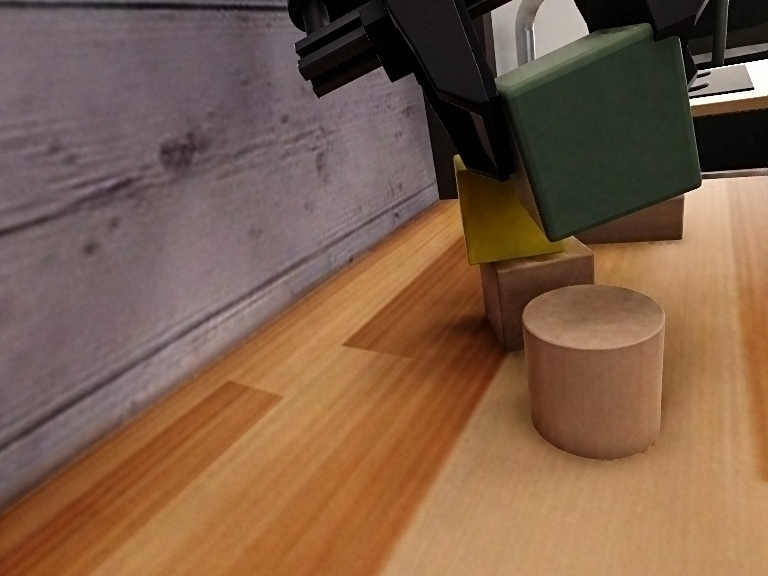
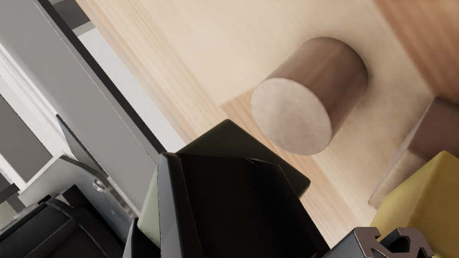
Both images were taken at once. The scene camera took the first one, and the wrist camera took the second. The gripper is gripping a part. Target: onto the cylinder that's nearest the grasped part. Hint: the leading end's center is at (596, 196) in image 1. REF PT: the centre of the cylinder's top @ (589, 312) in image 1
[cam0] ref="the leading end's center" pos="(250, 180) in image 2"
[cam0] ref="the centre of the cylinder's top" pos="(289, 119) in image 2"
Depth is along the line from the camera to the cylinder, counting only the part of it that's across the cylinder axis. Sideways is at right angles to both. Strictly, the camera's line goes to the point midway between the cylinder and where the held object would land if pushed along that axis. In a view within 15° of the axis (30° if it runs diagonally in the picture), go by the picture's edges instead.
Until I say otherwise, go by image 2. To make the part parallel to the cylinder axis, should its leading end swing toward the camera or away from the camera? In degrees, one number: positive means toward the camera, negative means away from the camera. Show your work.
Leading end at (250, 180)
10 mm back along its center line: (230, 199)
If it were straight, that would be at (229, 204)
The difference has a component of 4.1 px toward the camera
At about 1.9 px/mm, that's 4.1 / 1.9 = 2.2 mm
Its tail end leans asin(2.2 / 10) = 13° that way, so its leading end points away from the camera
Answer: 13
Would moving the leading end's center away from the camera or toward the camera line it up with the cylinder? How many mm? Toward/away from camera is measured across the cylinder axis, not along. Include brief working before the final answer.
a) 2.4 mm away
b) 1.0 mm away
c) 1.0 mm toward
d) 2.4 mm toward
Image 2: leading end at (250, 180), cylinder at (289, 119)
Image 1: leading end at (596, 196), cylinder at (589, 312)
Let g be the gap along the axis, d the offset away from image 2's camera, and s the offset to the right in image 2
s ≈ 3.5 mm
In image 2 it looks 19.6 mm out along the axis: 0.73 g + 0.68 d - 0.01 s = 19.6
In image 1 it looks 1.9 mm across the axis (right is positive): 0.99 d - 0.14 s = 1.9
Solving: g = 24.6 mm, d = 2.4 mm
Answer: d
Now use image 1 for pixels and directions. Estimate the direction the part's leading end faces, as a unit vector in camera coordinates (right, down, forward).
[0.41, 0.83, 0.38]
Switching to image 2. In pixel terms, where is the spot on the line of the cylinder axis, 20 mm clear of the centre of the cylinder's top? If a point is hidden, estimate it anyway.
(253, 157)
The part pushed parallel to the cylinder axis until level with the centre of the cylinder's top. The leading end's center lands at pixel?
(293, 130)
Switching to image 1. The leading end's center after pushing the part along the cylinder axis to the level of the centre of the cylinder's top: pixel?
(598, 303)
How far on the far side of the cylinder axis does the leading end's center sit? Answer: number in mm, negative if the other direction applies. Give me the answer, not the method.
3.8
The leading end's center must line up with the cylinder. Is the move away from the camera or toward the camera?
Toward
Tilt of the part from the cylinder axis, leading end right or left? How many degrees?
Right, 12°
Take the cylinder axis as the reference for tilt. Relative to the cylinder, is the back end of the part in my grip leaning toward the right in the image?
No
